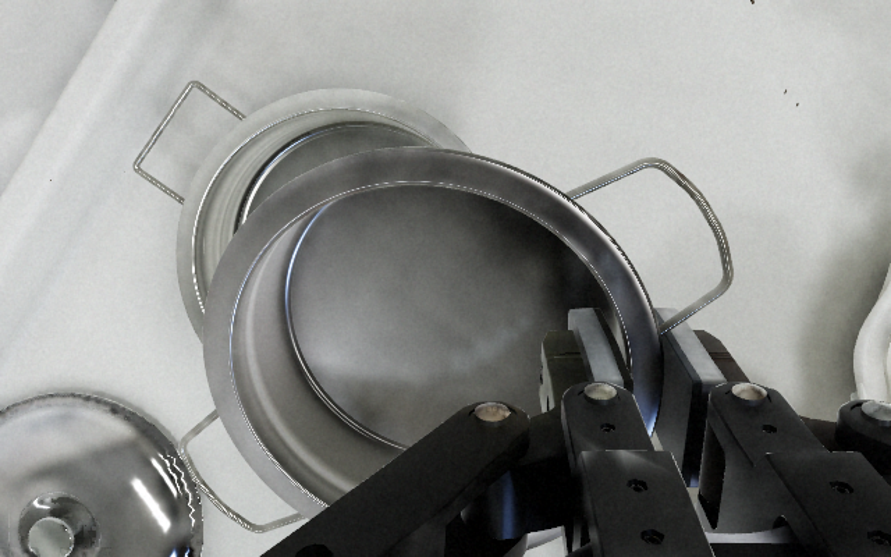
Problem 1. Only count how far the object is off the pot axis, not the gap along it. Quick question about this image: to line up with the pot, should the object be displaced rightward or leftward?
It should be displaced leftward.
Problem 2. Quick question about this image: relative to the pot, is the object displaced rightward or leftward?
It's displaced rightward.
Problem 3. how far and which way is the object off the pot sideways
31.9 mm right
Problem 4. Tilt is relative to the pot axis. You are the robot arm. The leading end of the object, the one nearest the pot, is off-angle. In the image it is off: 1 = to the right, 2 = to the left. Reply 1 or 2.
1
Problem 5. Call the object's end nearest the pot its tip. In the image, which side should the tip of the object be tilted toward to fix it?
Left
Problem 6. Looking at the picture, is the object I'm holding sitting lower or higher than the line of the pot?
lower
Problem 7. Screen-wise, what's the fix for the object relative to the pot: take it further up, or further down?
Take it further up on the screen.
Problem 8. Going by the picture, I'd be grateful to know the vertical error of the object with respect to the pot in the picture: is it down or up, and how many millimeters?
Down, 11.3 mm
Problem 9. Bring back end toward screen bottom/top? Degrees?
Toward screen top, 15°
